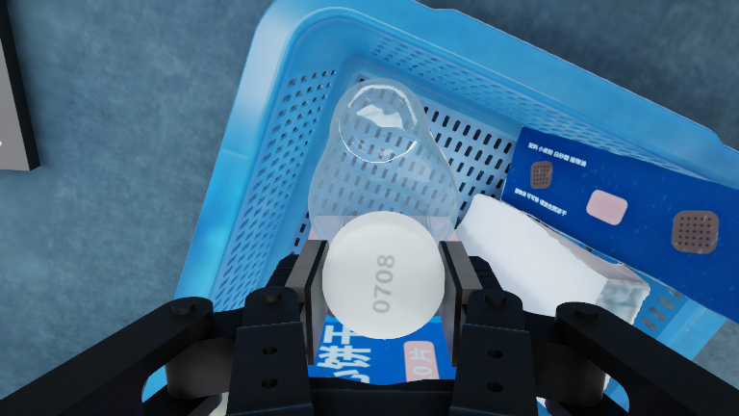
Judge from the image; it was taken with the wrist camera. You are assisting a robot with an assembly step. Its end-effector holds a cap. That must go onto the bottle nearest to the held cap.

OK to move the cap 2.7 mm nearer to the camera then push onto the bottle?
Not yet. Tilt the cap's tail end 10 deg further from the camera, pivoting on its leading end. Then make that move, and slide it straight on.
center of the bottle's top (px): (385, 247)
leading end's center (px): (383, 264)
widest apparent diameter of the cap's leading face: 112 px
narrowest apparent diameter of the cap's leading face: 105 px
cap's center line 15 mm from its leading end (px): (383, 282)
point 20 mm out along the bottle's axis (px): (386, 280)
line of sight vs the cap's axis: 20 deg
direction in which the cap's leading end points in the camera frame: [0.03, -0.24, 0.97]
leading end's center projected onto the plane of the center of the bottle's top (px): (383, 255)
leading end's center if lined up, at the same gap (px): (385, 257)
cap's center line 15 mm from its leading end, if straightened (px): (384, 290)
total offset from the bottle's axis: 2.8 mm
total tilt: 10 deg
